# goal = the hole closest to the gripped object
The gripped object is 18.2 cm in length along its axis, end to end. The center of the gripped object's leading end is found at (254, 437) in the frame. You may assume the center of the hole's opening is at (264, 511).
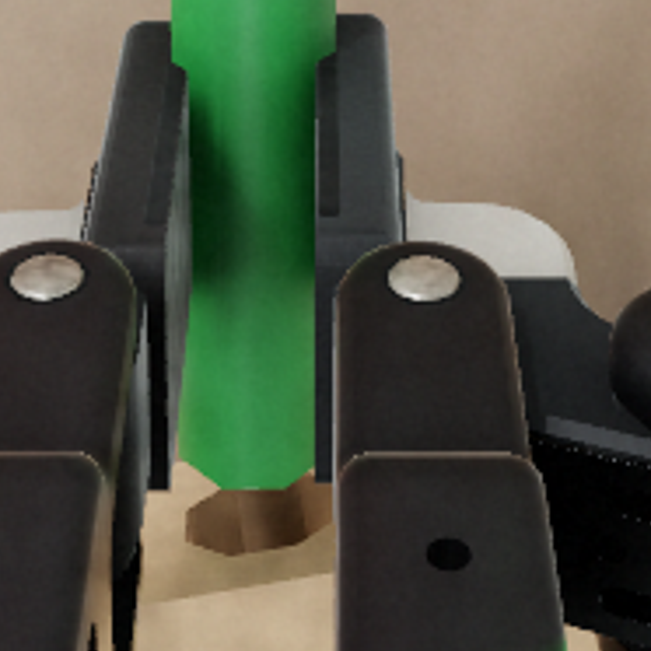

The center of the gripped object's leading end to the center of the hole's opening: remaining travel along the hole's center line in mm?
9.0 mm
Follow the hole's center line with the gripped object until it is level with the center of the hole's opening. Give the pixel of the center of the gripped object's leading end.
(269, 530)
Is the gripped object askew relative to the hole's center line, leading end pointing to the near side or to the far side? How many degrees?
18° to the far side
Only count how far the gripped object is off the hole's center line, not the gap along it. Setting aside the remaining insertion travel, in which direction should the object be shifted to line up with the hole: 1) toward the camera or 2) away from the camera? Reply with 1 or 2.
2
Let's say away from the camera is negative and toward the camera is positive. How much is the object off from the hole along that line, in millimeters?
+4.0 mm
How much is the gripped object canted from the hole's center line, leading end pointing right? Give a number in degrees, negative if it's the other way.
-7
